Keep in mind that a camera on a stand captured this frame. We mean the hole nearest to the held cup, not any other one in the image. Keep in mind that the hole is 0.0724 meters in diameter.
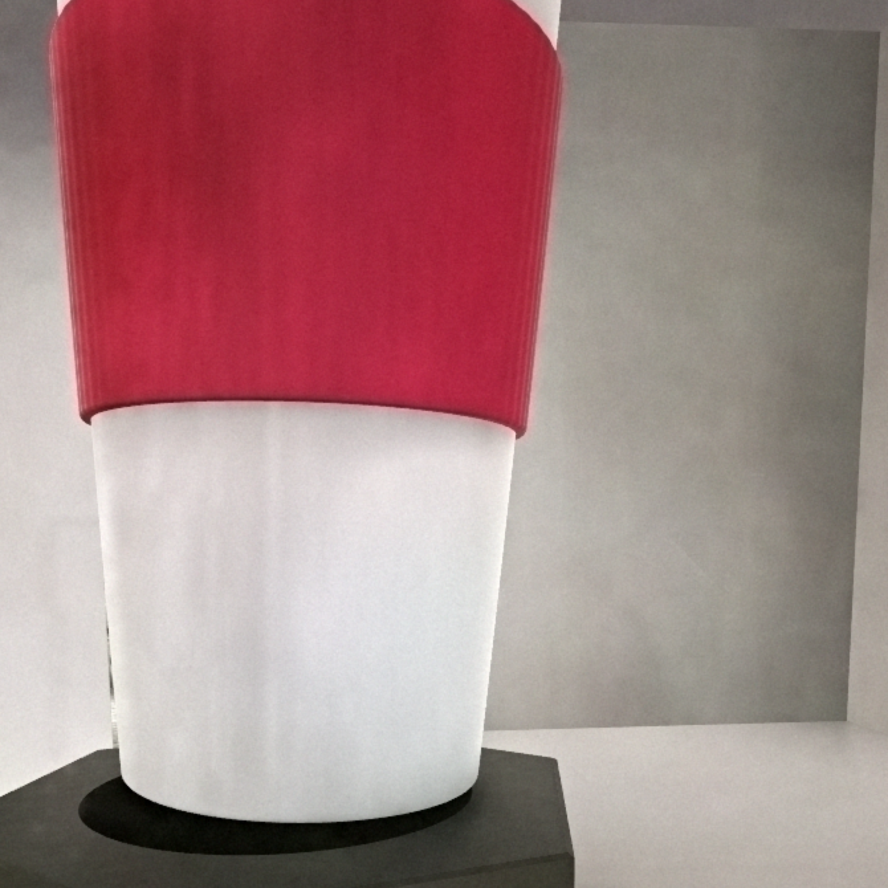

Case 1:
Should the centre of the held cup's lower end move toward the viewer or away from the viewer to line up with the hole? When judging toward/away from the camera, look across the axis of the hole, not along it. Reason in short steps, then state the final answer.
Leading end at [302, 768], hole at [279, 789]
Gap along the axis ≈ 2.9 mm
Pushed straight in, it lands at [303, 783]
Its miss has a component of 5.3 px away from the viewer
Scale that way ≈ 1.37 px/mm
Offset = 5.3 / 1.37 = 3.9 mm
Answer: toward

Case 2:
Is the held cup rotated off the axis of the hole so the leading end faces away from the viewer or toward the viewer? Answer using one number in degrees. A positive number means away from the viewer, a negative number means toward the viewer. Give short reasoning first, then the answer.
If it were straight, the held cup would be seen about 76° from end-on
It's seen about 75° from end-on
Its tail end leans 76 - 75 = 1° toward the viewer, so its leading end points away from the viewer
Answer: 1

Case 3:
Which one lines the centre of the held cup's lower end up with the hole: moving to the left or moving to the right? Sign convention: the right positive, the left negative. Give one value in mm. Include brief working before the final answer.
Leading end at [302, 768], hole at [279, 789]
Gap along the axis ≈ 2.9 mm
Pushed straight in, it lands at [303, 783]
Its miss has a component of 23.4 px to the right
Scale that way ≈ 5.25 px/mm
Offset = 23.4 / 5.25 = 4.5 mm
Answer: -4.5

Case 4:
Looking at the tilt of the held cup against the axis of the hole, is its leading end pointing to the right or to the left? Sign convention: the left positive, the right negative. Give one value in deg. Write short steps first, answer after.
Leading end at [302, 768]
50 mm back along its center line: [306, 506]
If it were straight, that would be at [294, 506]
The difference has a component of 11.5 px to the right
At about 5.38 px/mm, that's 11.5 / 5.38 = 2.1 mm
Its tail end leans asin(2.1 / 50) = 2° that way, so its leading end points to the left
Answer: 2
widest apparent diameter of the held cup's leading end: 356 px
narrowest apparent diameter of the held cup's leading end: 94 px
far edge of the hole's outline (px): [280, 747]
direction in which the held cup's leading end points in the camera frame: [-0.02, 0.99, 0.13]
